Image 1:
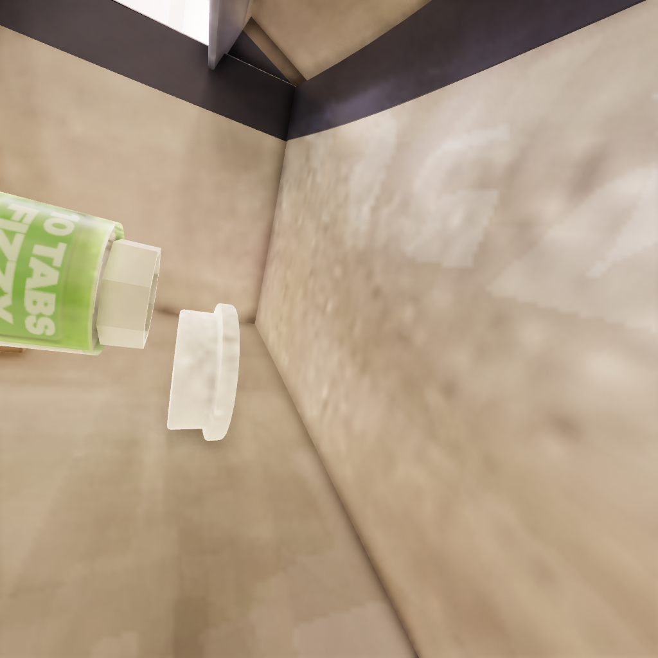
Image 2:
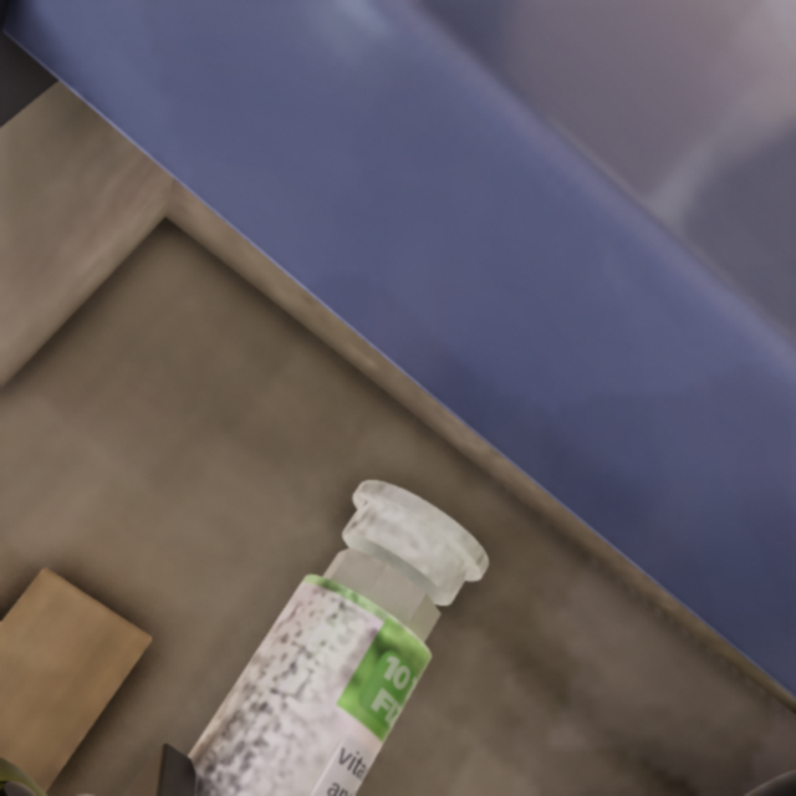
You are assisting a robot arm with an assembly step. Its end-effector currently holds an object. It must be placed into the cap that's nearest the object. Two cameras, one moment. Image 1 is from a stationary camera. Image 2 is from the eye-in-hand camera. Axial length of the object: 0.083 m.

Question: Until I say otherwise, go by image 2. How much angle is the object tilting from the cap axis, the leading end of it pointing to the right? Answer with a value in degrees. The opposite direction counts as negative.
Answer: -1

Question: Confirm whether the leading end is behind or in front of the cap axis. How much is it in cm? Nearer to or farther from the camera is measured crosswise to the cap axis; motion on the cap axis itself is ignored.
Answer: In front, 1.64 cm

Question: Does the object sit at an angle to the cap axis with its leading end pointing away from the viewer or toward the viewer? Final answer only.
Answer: Away

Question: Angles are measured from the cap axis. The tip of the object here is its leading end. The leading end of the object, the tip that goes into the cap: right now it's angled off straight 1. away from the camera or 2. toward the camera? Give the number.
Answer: 1

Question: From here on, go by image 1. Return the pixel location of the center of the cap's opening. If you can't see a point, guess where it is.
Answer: [174, 367]

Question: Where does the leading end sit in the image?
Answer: [152, 297]

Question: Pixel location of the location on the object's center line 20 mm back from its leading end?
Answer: [41, 278]

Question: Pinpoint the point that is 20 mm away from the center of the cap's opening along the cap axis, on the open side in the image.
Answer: [72, 364]

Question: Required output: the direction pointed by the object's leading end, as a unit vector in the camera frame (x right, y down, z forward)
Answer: [0.88, 0.15, 0.45]

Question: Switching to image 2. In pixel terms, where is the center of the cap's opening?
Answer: [395, 569]

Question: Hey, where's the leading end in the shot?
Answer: [389, 582]

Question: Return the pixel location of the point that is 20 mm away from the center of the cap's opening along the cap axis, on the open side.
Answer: [345, 648]

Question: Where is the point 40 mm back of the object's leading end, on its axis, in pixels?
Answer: [272, 769]

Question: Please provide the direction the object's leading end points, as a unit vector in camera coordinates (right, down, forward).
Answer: [0.52, -0.75, 0.41]

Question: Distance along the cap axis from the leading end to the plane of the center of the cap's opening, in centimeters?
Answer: 0.61 cm

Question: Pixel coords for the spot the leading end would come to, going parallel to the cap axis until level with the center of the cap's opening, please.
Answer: [405, 556]

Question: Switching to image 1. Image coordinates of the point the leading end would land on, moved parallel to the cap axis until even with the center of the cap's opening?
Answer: [181, 300]

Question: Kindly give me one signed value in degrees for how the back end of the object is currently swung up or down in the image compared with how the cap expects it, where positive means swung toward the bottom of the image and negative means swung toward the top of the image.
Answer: -3°

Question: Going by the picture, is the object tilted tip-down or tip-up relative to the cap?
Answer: tip-down
